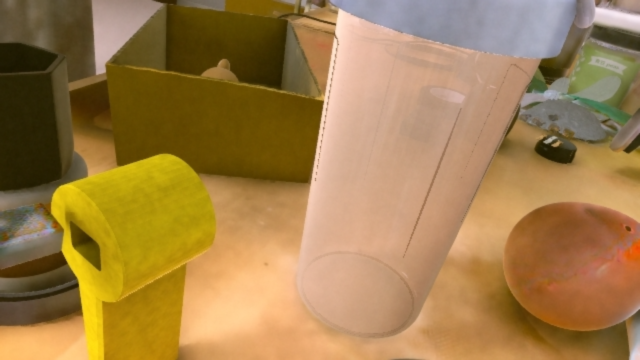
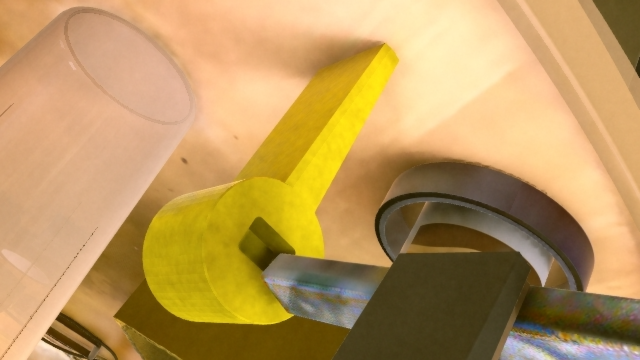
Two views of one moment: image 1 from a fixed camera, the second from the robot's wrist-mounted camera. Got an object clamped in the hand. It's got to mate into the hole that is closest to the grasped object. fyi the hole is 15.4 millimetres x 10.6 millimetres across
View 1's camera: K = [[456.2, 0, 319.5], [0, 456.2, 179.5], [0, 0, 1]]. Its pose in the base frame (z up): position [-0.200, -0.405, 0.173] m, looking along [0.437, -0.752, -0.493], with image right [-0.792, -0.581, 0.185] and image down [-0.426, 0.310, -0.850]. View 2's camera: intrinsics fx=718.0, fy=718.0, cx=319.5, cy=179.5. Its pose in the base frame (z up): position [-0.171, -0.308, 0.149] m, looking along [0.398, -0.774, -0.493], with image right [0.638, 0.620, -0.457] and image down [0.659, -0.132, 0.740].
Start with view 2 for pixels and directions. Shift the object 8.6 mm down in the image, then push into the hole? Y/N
No. That move goes the wrong way. Tilt the object's tail end 7° up in the image, pivoting on its leading end. Turn it 8° counterclockwise, as seen from its tail end. Shift the object 8.6 mm up in the image. Then slide it straight in.
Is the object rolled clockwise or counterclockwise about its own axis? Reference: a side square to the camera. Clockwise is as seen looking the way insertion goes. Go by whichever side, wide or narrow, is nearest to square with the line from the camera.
clockwise
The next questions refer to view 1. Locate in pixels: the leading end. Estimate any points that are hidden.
(53, 226)
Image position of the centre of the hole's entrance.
(85, 245)
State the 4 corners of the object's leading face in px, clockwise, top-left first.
(43, 200), (66, 228), (63, 252), (41, 223)
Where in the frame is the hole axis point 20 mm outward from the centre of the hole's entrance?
(10, 278)
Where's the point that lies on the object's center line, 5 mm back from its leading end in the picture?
(33, 231)
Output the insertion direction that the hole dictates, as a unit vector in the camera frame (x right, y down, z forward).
[0.58, -0.31, 0.75]
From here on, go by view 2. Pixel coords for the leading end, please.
(283, 283)
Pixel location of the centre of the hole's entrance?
(267, 249)
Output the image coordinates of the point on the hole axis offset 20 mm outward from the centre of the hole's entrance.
(316, 244)
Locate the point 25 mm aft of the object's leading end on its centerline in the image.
(347, 295)
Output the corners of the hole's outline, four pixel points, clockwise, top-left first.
(258, 214), (297, 252), (277, 284), (236, 246)
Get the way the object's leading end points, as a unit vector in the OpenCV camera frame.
[-0.60, 0.01, 0.80]
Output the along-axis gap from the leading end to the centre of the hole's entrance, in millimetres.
5.4 mm
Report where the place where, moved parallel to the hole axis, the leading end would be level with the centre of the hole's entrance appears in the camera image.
(271, 283)
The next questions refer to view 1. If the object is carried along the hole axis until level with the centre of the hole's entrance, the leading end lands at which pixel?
(72, 219)
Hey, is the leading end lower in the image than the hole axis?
no
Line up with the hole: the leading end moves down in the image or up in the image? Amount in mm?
down, 8.6 mm
